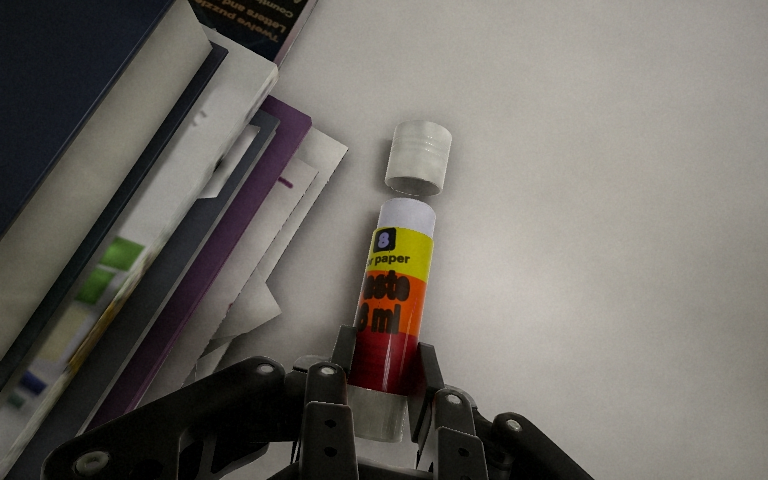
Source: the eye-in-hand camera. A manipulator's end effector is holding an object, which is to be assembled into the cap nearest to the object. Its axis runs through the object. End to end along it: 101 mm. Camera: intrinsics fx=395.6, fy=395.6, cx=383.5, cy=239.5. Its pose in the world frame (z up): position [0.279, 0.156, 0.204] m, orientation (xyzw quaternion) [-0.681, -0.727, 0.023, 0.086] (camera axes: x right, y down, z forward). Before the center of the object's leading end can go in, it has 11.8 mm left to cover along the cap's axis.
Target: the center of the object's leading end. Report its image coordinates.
(409, 208)
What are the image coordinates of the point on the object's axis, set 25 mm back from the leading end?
(400, 256)
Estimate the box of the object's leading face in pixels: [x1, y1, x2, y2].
[384, 196, 434, 218]
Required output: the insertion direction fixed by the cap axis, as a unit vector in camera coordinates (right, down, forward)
[0.19, -0.97, 0.17]
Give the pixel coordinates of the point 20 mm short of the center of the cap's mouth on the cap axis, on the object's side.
(405, 225)
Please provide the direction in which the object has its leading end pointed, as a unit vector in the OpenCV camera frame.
[0.19, -0.93, 0.31]
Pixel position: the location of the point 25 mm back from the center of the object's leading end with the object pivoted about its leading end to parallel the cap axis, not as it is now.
(399, 258)
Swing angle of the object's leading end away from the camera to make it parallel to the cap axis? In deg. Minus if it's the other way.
-9
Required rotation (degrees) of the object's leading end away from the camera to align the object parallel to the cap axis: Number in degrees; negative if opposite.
-9
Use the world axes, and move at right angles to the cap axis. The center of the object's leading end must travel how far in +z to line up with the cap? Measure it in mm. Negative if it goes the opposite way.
-2
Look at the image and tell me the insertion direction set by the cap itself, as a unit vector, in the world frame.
[-0.99, 0.14, 0.00]
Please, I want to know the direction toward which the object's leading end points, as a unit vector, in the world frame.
[-0.98, 0.15, -0.15]
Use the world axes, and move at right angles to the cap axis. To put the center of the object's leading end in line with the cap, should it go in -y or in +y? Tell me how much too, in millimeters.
0 mm
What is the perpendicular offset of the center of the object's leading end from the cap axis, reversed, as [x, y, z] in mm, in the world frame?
[0.0, 0.2, -2.4]
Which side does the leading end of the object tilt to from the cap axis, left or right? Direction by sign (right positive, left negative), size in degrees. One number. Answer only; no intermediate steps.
0
